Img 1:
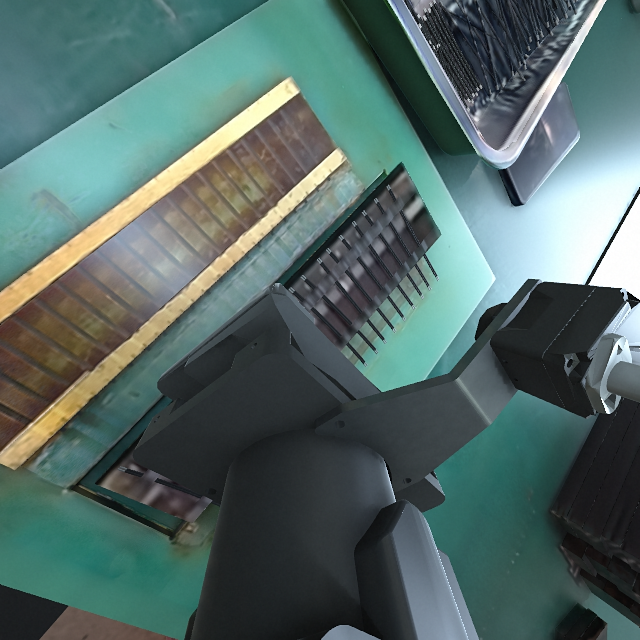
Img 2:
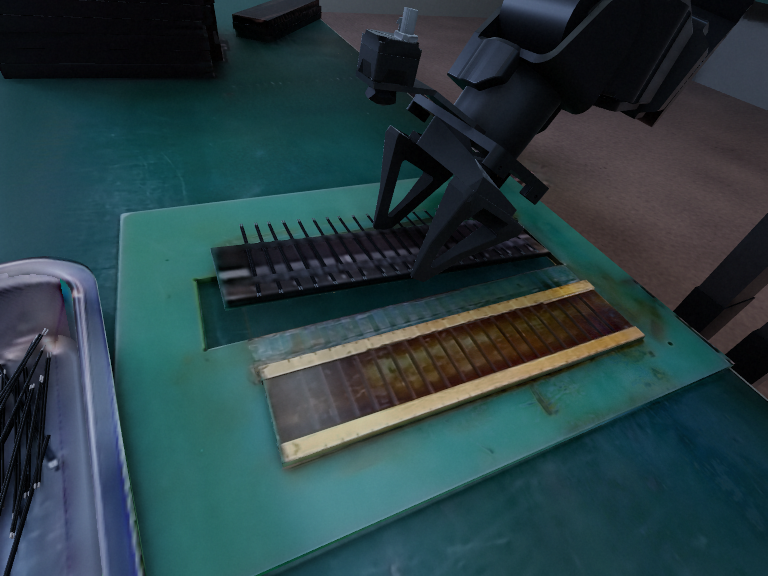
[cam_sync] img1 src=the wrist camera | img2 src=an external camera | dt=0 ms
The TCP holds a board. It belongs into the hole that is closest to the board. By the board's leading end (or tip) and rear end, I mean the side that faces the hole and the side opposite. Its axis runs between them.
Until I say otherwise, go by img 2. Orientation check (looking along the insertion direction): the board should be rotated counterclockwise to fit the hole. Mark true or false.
False
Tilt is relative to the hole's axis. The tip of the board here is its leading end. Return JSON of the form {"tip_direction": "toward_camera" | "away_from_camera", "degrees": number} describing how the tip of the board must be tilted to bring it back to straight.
{"tip_direction": "away_from_camera", "degrees": 7}
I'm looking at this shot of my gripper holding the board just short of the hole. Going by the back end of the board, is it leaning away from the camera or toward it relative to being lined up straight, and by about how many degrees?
Away from the camera, 7°
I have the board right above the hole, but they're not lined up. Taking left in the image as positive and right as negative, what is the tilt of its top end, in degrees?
-2°
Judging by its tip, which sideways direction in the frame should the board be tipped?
Right
